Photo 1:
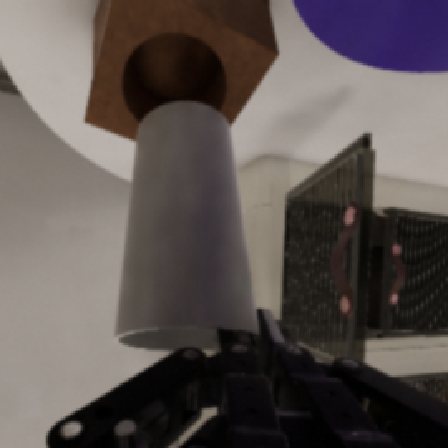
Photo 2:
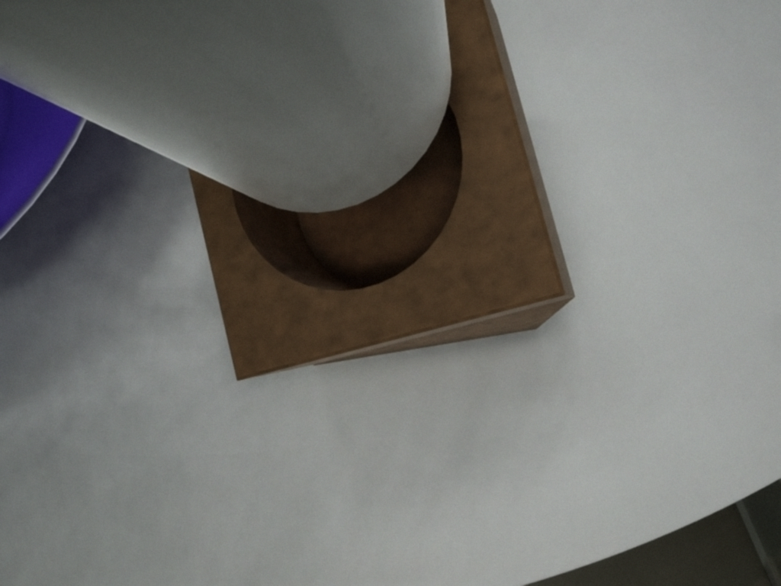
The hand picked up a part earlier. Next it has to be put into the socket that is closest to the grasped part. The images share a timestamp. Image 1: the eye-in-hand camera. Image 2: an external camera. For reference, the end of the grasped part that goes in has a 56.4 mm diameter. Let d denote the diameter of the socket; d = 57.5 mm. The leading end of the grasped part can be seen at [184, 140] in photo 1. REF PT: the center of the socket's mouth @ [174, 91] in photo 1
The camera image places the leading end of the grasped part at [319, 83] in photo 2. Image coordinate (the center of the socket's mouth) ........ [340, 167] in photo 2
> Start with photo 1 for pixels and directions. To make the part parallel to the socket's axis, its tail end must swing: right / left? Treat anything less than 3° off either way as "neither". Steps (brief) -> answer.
Leading end at [184, 140]
50 mm back along its center line: [185, 220]
If it were straight, that would be at [184, 212]
The difference has a component of 1.6 px right
At about 2.0 px/mm, that's 1.6 / 2.0 = 0.8 mm
Its tail end leans asin(0.8 / 50) = 1° that way, so its leading end points left
=> neither
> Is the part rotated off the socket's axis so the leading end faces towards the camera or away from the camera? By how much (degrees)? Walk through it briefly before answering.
Leading end at [184, 140]
50 mm back along its center line: [185, 220]
If it were straight, that would be at [184, 212]
The difference has a component of 9.6 px away from the camera
At about 1.29 px/mm, that's 9.6 / 1.29 = 7.4 mm
Its tail end leans asin(7.4 / 50) = 9° that way, so its leading end points towards the camera
=> 9° towards
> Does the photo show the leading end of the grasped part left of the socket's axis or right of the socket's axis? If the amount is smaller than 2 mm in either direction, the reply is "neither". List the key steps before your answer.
Leading end at [184, 140], socket at [174, 91]
Gap along the axis ≈ 24.6 mm
Pushed straight in, it lands at [184, 110]
Its miss has a component of 9.9 px right
Scale that way ≈ 1.76 px/mm
Offset = 9.9 / 1.76 = 5.6 mm
=> Right
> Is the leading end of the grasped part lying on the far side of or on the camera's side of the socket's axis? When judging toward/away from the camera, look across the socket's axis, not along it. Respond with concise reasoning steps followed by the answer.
Photo 1: leading end at [184, 140], socket at [174, 91]
Photo 2: leading end at [319, 83], socket at [340, 167]
Let g be the gap along the axis, d the offset away from photo 1's camera, and s the offset to the right in photo 1
s ≈ 5.6 mm
In photo 1 it looks 22.9 mm out along the axis: 0.55 g + 0.84 d - 0.02 s = 22.9
In photo 2 it looks 10.8 mm out along the axis: 0.41 g - 0.36 d + 0.84 s = 10.8
Solving: g = 24.7 mm, d = 11.2 mm
=> Far side
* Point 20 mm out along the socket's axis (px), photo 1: [173, 115]
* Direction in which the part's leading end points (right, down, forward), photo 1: [-0.01, -0.96, 0.29]
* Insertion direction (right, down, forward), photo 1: [0.00, -0.90, 0.43]
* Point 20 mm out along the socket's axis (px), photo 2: [304, 148]
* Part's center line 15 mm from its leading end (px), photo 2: [293, 47]
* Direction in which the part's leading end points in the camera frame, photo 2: [0.20, 0.12, 0.97]
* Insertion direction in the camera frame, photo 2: [0.30, 0.01, 0.95]
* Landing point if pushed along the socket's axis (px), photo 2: [362, 115]
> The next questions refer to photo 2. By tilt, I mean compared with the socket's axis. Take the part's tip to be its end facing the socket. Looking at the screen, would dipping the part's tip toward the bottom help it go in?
No
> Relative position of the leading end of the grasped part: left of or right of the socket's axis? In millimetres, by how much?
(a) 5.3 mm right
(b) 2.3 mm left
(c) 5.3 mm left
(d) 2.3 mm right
a
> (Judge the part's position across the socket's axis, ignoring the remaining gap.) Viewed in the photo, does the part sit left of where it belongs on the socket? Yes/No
No
